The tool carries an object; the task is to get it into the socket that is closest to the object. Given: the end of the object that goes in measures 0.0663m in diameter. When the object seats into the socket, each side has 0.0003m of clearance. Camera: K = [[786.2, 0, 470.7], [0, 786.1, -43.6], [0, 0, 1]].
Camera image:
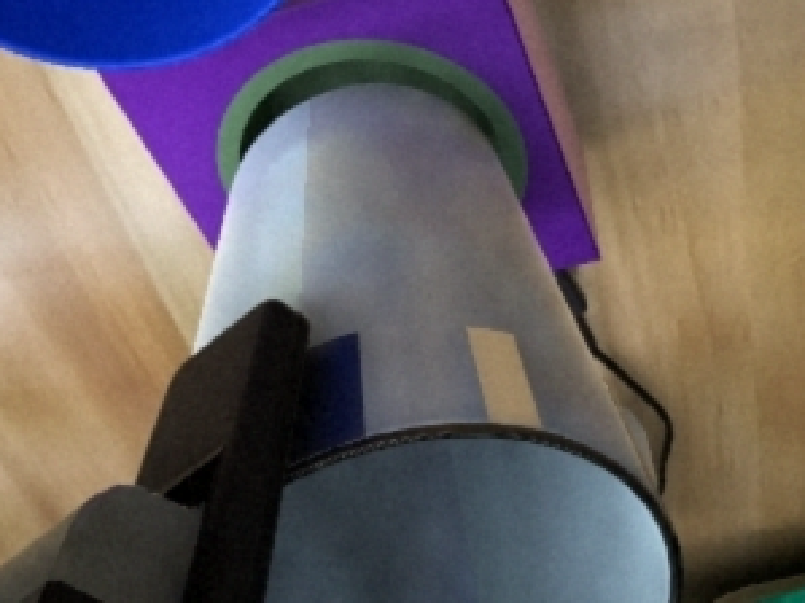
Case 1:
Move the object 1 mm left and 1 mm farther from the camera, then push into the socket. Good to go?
Not yet. That move goes the wrong way. Tilt the object's back end 9.5° left and 11.7° farther from the camera, pivoting on its leading end. Move the object 1 mm left and 1 mm closer to the camera. Then push it straight in.

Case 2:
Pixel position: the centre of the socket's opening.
(372, 171)

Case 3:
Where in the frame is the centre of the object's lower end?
(369, 199)

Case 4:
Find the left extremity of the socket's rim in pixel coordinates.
(239, 149)

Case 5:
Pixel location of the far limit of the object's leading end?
(353, 308)

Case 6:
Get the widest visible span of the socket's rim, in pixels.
267 px

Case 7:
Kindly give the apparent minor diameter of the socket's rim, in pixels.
205 px

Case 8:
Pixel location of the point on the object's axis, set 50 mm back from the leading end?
(386, 356)

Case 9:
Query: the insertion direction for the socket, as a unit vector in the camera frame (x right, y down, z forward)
[0.02, -0.44, 0.90]

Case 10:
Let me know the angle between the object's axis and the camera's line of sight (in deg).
33.6°

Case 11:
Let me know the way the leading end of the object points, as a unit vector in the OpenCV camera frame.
[-0.18, -0.28, 0.94]

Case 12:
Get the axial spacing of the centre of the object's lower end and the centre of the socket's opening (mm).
9 mm

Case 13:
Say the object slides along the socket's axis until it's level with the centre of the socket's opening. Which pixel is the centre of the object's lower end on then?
(374, 173)

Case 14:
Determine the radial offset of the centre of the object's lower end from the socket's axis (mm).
1 mm
